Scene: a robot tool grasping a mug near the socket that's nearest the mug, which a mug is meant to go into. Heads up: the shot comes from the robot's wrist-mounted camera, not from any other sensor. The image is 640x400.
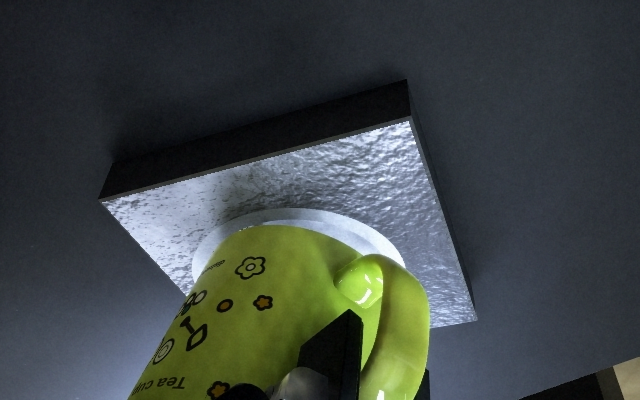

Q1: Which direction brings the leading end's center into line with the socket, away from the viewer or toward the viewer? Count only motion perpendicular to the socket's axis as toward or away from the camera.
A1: away

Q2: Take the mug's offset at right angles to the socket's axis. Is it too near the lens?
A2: Yes

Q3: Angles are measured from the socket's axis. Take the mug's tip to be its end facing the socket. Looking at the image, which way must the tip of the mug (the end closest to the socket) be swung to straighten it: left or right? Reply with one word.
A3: left

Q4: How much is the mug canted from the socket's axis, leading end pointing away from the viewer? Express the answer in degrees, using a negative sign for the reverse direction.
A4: 3

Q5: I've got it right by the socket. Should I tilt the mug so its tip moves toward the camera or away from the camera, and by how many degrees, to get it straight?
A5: Tip toward the camera, 3°

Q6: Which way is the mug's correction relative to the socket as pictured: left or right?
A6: Left

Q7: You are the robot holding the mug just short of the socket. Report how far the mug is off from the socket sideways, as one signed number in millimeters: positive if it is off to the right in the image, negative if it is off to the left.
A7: +1.7 mm

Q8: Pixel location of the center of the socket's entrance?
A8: (299, 281)

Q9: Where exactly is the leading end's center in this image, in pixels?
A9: (301, 295)

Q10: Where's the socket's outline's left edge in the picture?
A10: (207, 275)

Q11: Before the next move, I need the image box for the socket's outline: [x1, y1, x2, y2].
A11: [207, 219, 391, 330]

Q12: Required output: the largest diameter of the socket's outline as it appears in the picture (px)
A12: 184

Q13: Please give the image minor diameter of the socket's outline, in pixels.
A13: 110

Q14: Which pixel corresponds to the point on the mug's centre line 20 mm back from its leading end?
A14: (287, 333)

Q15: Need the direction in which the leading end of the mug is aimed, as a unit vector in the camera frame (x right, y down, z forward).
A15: [0.26, -0.64, 0.72]

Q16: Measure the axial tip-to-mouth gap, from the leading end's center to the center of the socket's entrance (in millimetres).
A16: 16.8

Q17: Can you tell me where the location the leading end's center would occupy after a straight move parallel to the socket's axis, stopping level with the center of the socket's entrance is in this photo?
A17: (303, 264)

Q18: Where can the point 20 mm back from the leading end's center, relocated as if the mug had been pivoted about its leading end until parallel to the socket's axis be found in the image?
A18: (299, 336)
